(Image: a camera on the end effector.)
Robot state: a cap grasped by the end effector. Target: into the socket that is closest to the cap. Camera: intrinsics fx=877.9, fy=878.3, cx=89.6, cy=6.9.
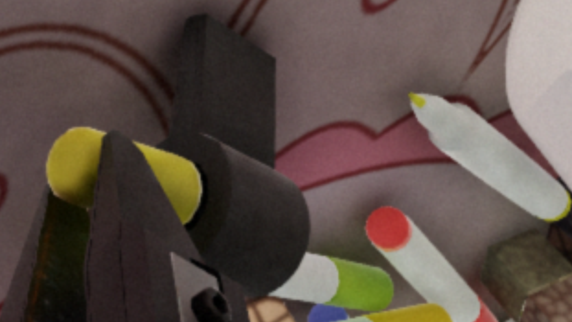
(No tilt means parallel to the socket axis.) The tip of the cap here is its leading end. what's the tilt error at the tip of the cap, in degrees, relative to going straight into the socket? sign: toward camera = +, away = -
-2°
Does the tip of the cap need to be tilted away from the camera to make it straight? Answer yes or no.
no
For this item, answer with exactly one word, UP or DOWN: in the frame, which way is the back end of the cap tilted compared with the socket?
DOWN
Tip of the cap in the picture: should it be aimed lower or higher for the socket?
lower
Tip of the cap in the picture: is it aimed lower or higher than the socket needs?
higher
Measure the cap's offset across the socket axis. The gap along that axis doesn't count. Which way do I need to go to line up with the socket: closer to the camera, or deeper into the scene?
Deeper into the scene.
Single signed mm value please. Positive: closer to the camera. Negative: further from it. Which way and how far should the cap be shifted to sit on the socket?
-4.4
